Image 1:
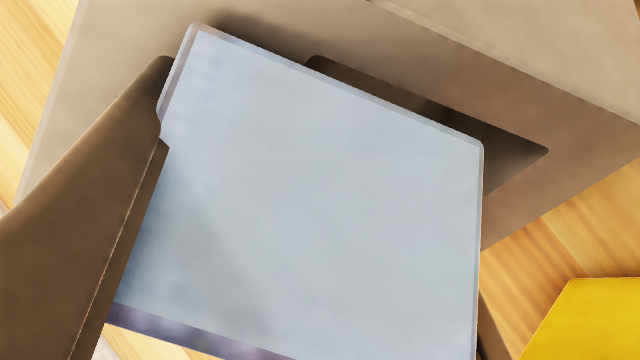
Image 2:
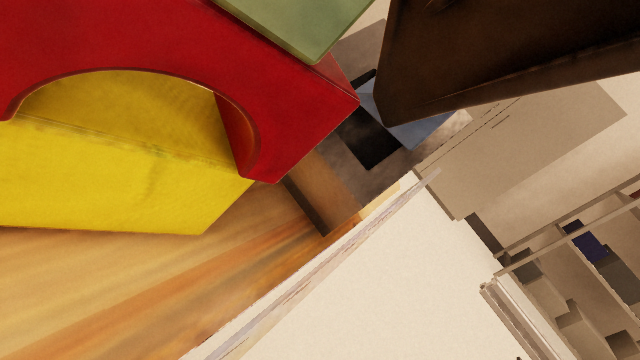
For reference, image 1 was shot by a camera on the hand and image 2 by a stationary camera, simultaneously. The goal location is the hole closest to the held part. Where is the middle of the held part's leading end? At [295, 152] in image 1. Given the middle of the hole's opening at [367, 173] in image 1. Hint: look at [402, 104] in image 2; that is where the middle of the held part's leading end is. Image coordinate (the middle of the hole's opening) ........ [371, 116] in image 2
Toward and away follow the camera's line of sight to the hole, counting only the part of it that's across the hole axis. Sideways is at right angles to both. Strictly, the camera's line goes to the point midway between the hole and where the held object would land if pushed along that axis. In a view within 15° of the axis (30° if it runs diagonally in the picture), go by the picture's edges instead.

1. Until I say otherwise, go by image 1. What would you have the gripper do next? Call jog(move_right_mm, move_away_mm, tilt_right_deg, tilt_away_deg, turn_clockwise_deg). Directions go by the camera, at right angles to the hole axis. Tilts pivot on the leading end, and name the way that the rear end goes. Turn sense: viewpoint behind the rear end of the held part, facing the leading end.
jog(8.2, 8.2, 8, 1, 6)
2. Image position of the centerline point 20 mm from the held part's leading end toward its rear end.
[252, 326]
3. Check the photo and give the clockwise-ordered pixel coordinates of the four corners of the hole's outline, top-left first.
[313, 52], [552, 149], [402, 253], [203, 194]
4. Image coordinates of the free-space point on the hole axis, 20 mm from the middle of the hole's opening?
[368, 333]
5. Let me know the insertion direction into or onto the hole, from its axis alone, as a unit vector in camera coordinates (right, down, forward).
[0.03, -0.83, 0.55]
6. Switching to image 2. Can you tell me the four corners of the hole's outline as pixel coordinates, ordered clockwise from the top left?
[312, 103], [374, 67], [426, 128], [367, 171]
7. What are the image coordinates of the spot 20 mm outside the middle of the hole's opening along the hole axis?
[396, 82]
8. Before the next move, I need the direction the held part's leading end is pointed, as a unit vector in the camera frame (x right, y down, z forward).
[-0.30, 0.45, 0.84]
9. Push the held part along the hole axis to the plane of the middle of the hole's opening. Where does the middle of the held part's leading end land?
[398, 109]
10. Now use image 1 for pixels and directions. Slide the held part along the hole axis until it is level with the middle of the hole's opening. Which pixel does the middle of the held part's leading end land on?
[297, 129]
